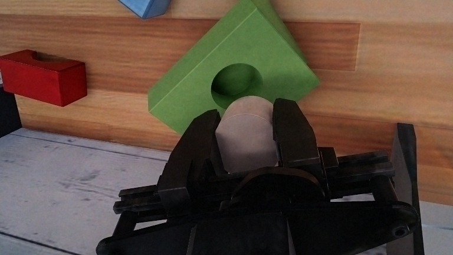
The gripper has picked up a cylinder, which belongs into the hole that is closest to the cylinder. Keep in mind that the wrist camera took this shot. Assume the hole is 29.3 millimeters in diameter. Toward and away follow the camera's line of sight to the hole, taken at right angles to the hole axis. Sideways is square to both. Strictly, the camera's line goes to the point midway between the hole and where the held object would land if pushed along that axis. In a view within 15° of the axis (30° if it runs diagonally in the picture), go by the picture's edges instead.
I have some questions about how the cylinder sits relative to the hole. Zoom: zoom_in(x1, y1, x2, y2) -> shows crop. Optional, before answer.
zoom_in(150, 30, 340, 220)
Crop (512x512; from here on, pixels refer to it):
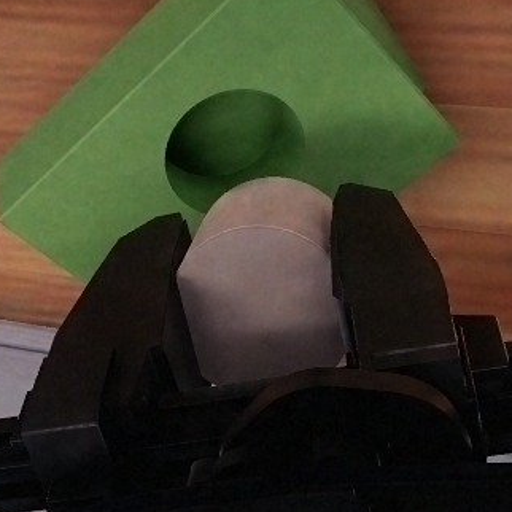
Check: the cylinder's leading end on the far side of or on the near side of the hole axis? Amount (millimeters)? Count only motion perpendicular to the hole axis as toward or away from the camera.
Far side, 2.4 mm
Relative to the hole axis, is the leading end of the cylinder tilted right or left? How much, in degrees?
Right, 12 degrees
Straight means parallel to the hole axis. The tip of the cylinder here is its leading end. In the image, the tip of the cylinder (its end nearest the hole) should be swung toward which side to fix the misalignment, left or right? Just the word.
left
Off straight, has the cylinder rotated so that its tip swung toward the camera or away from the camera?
Away from the camera
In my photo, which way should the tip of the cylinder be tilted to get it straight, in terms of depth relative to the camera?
Toward the camera
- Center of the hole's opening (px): [235, 155]
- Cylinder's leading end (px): [275, 253]
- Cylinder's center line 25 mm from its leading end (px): [262, 305]
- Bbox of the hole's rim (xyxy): [164, 89, 305, 216]
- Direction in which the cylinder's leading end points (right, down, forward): [0.14, -0.33, 0.93]
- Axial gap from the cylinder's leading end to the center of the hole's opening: 32.1 mm
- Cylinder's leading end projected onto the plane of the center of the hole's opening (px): [236, 166]
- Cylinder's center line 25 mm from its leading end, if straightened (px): [315, 340]
